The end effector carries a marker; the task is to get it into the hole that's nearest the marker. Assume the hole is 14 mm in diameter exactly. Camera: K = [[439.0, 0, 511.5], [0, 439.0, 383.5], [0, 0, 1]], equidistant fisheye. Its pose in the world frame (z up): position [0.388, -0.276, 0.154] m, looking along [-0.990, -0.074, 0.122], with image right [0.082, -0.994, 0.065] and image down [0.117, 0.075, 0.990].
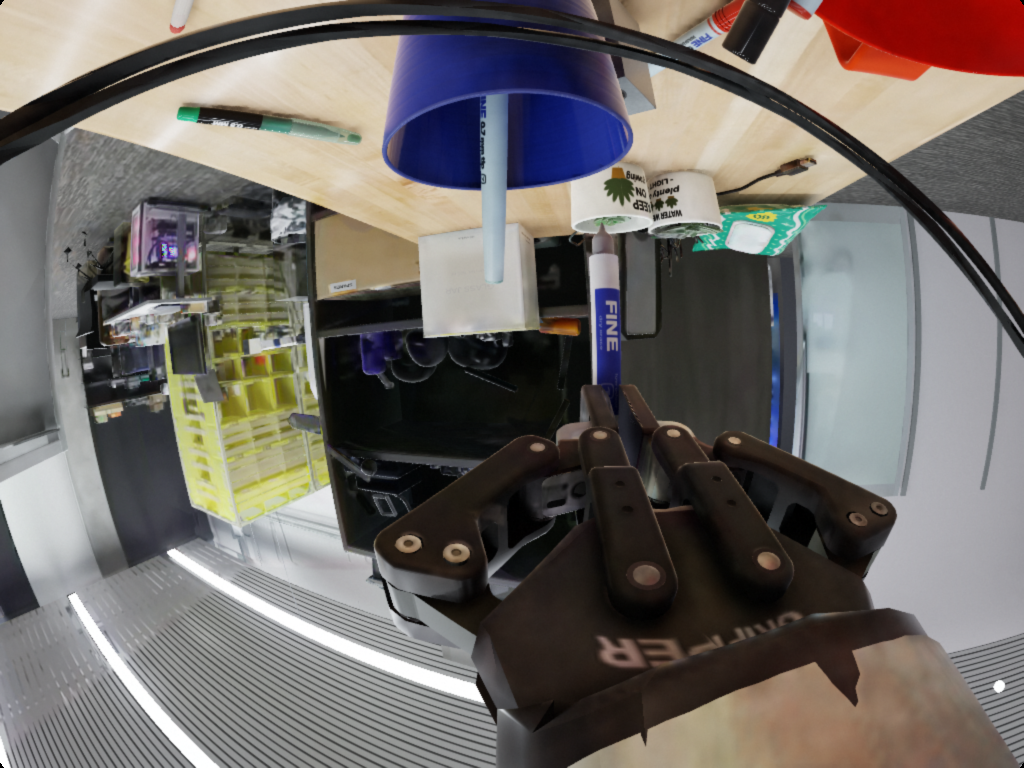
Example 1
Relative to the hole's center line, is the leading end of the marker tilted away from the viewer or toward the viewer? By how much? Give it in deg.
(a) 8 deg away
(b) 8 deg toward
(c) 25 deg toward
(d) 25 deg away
a
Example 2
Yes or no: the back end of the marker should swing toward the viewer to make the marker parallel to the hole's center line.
No
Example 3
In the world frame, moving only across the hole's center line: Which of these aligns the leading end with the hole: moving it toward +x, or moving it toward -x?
+x
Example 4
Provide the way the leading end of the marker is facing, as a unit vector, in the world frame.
[-0.12, -0.07, -0.99]
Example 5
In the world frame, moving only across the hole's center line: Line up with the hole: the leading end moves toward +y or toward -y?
-y
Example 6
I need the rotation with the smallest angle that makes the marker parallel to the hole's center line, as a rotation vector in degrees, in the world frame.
[4, -7, 0]
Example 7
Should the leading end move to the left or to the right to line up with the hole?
Right
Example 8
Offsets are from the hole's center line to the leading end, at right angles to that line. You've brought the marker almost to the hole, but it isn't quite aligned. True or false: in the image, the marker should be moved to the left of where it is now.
False
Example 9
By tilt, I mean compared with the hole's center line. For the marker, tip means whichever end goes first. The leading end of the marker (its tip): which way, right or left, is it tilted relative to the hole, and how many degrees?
Right, 2°
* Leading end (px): (601, 222)
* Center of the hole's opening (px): (608, 96)
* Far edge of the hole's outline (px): (609, 103)
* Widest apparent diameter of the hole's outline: 32 px
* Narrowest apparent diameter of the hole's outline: 15 px
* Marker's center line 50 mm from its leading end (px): (606, 345)
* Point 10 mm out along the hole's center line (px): (611, 115)
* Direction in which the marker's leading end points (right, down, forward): [0.00, -1.00, 0.00]
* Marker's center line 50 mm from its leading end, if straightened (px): (610, 345)
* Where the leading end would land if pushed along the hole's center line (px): (587, 97)
